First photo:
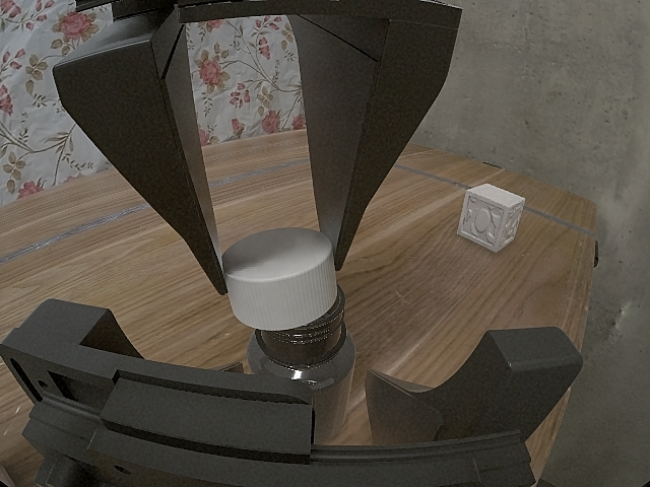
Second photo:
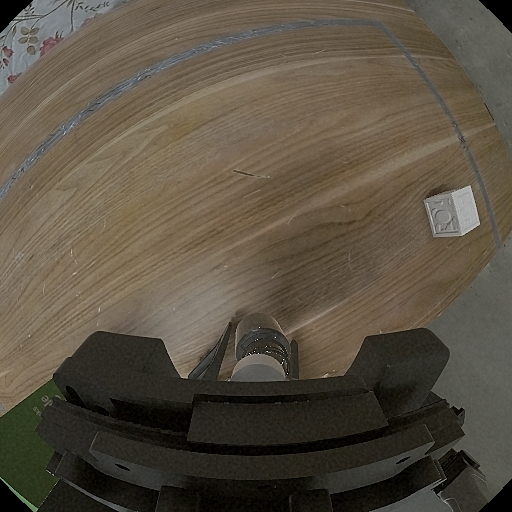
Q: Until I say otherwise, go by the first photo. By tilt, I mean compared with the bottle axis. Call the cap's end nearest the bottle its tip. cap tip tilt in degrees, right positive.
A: 8

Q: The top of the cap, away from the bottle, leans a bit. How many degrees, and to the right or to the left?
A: 8° to the left

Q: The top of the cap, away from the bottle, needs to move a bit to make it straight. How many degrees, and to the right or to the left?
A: 8° to the right

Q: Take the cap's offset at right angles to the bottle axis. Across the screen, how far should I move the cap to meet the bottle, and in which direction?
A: 6.0 mm to the right

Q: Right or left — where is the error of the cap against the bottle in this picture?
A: Left

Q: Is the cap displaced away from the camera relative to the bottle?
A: No

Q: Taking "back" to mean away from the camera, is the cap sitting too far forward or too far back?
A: too far forward

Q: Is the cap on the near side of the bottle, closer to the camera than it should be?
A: Yes

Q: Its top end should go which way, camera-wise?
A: Toward the camera.
